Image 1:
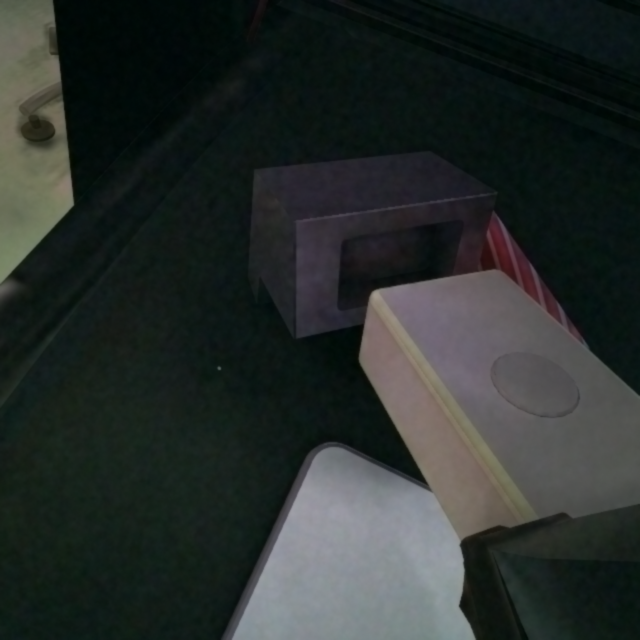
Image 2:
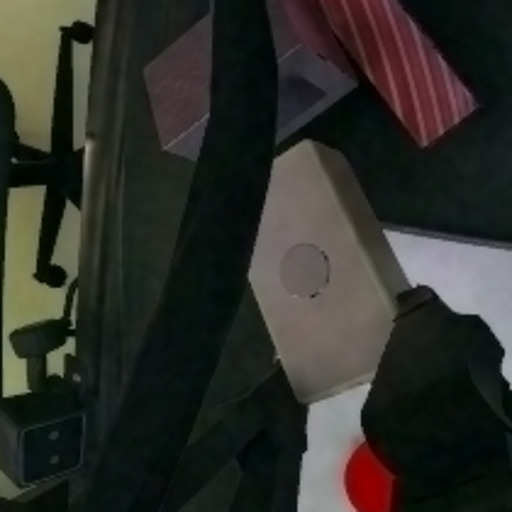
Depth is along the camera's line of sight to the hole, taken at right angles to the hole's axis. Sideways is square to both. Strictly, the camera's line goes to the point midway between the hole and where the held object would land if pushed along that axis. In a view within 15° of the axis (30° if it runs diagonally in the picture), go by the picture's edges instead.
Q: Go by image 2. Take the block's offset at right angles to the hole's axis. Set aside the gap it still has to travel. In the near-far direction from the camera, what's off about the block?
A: It's too far from the camera.
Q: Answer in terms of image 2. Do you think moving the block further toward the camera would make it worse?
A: No
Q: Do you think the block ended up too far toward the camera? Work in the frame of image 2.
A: No
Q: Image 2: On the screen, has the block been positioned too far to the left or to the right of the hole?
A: It has been positioned too far to the left.
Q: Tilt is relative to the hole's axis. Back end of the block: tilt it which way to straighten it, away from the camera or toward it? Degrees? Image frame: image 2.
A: Toward the camera, 4°
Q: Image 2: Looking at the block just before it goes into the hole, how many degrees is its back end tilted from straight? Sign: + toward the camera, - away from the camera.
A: -4°
